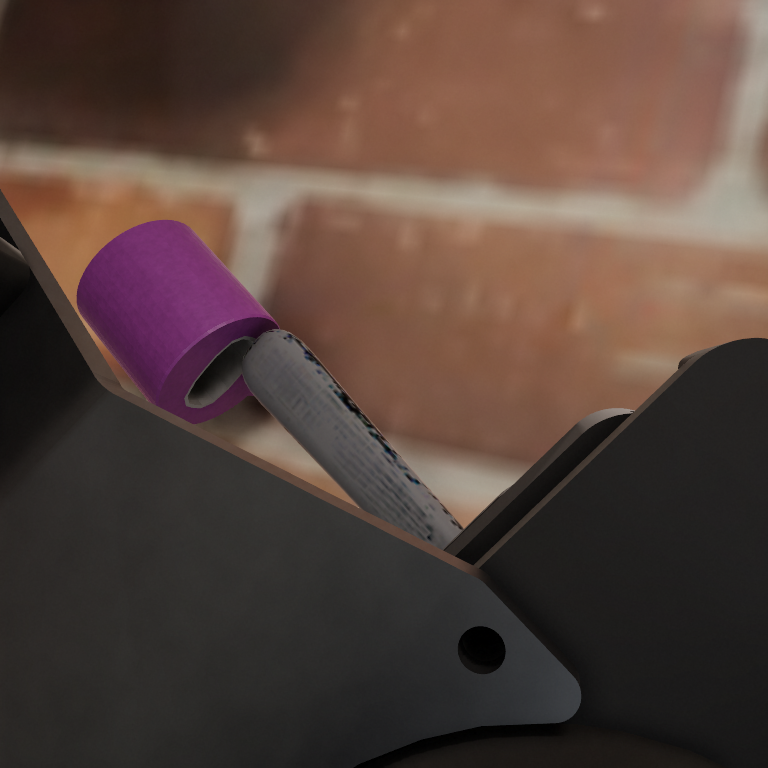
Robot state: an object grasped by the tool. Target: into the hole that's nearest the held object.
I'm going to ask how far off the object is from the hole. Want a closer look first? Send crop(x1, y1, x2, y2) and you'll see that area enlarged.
crop(150, 200, 460, 510)
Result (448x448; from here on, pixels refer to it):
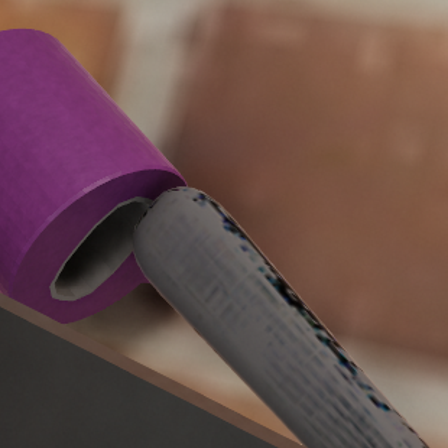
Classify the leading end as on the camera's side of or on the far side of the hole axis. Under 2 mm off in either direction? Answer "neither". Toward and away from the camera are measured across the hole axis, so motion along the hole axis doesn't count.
Camera's side
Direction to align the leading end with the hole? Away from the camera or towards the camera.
Away
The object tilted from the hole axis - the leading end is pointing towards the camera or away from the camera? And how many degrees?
0°
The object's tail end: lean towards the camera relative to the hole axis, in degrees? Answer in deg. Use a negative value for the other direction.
0
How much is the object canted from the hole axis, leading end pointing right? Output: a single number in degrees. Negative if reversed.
0
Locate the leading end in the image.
(155, 209)
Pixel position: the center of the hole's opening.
(104, 249)
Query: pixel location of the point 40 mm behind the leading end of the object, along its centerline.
(327, 402)
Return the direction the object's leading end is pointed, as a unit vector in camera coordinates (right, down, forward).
[-0.64, -0.67, 0.39]
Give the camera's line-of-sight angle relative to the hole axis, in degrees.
60°
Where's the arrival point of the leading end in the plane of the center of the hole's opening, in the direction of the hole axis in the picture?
(148, 201)
